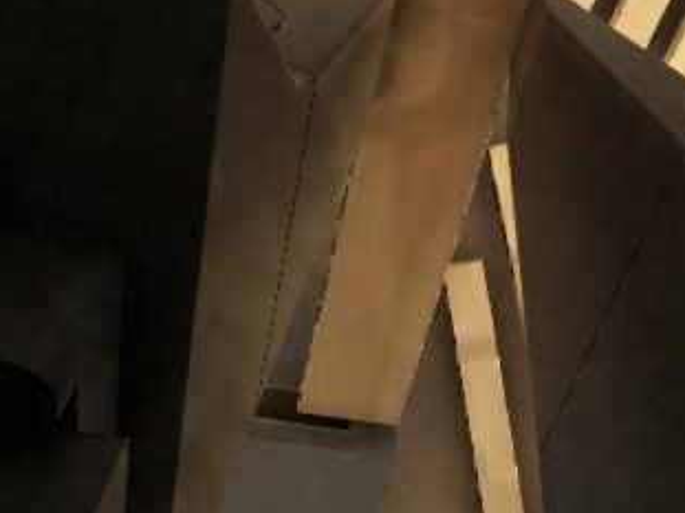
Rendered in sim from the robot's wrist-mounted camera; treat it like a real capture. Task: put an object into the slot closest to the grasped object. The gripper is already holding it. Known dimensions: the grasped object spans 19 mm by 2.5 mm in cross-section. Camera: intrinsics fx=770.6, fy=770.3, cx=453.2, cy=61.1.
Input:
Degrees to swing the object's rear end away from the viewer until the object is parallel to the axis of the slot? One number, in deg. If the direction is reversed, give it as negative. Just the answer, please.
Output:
-1

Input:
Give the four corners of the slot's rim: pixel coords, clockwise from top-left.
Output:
(238, 382), (357, 400), (353, 431), (230, 413)

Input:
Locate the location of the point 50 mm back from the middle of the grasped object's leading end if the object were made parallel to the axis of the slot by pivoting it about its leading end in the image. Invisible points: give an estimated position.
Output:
(406, 212)

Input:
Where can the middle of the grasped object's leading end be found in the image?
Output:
(348, 413)

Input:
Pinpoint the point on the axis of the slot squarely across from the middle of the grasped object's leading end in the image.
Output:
(298, 396)

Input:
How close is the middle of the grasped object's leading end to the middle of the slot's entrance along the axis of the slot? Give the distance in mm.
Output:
3.1 mm

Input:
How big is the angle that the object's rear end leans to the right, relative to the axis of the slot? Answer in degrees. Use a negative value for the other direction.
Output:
-1

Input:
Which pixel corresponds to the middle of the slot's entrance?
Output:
(295, 406)

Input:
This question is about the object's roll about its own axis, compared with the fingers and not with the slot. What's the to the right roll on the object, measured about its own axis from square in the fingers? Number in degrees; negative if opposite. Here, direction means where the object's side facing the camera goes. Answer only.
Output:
+1

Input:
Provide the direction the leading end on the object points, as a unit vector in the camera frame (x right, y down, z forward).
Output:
[-0.24, 0.85, 0.46]

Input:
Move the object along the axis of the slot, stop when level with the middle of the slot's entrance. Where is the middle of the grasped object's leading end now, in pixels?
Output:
(345, 423)

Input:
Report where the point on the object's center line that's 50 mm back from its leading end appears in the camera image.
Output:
(403, 209)
